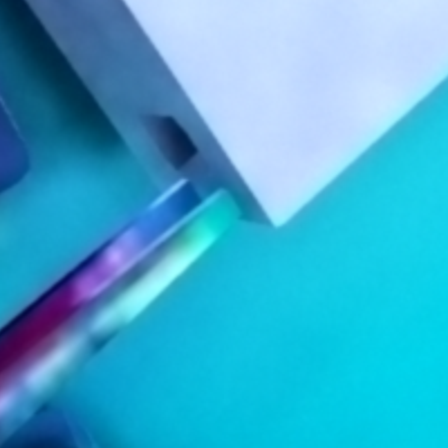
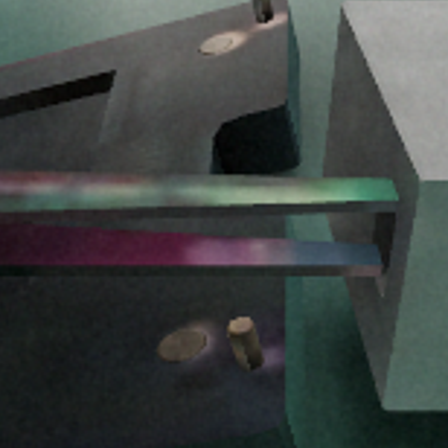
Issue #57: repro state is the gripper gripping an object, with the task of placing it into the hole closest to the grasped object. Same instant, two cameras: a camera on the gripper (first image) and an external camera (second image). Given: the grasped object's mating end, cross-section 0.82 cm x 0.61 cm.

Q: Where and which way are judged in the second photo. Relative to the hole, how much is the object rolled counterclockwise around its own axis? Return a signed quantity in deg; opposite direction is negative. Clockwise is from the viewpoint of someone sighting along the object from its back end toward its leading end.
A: -6
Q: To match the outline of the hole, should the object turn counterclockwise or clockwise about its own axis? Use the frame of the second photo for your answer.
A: Counterclockwise
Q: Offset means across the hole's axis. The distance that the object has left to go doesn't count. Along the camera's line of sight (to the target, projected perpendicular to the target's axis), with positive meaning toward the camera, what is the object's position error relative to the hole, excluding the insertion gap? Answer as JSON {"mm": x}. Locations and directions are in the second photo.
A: {"mm": 7}
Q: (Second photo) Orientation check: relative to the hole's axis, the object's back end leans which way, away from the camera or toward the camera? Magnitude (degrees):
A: Toward, 1°
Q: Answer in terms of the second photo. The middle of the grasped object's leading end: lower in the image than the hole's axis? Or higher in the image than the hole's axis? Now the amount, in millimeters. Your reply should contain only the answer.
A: Higher, 1 mm
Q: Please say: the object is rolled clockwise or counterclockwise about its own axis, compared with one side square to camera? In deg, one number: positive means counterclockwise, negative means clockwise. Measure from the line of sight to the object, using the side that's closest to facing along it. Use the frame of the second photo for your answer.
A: -35
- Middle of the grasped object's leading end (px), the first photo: (212,195)
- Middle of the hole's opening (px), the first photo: (174,144)
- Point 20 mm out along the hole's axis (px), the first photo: (28,273)
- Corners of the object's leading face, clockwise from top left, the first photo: (183,176), (227,189), (242,214), (198,200)
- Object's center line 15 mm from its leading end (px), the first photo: (103,294)
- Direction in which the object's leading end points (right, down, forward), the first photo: [0.73, -0.67, 0.11]
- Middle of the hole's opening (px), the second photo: (382,237)
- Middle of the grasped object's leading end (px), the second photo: (387,228)
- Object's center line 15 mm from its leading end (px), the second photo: (217,227)
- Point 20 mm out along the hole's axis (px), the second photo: (170,238)
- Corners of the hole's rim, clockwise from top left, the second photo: (382,172), (397,211), (382,302), (369,261)
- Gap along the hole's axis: 1 mm
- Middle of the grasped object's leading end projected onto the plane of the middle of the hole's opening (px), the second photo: (399,228)
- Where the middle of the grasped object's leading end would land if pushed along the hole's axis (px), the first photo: (220,188)
